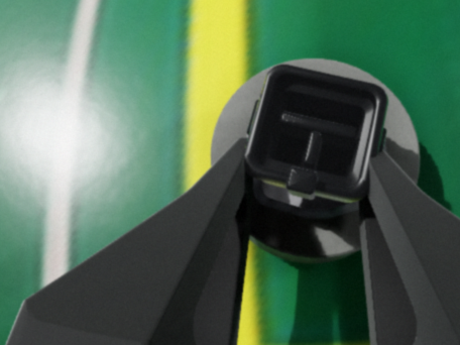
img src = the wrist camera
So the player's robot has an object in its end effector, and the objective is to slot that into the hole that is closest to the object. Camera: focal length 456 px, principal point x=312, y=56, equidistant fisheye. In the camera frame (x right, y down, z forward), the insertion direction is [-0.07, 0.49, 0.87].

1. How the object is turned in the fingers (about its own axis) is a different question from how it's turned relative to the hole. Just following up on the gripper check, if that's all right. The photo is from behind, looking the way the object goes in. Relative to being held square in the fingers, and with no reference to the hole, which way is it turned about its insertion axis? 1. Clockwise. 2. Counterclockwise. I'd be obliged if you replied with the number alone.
1
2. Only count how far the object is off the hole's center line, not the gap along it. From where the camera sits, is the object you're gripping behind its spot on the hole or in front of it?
In front
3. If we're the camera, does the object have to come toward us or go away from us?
away from us
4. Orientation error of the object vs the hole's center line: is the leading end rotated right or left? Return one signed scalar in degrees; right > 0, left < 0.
4
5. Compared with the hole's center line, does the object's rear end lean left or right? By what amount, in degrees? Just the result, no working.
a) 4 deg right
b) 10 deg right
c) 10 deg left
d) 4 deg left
d
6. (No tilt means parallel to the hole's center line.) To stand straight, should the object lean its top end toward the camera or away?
away
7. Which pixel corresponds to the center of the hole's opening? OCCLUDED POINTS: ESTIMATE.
x=317, y=150
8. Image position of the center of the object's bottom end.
x=317, y=149
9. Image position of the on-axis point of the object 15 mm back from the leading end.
x=316, y=137
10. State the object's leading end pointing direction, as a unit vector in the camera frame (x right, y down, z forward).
[0.02, 0.39, 0.92]
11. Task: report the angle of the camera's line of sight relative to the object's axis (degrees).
12
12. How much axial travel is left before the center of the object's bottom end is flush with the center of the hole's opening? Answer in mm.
3.8 mm
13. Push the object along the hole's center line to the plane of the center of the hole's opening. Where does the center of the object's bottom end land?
x=316, y=153
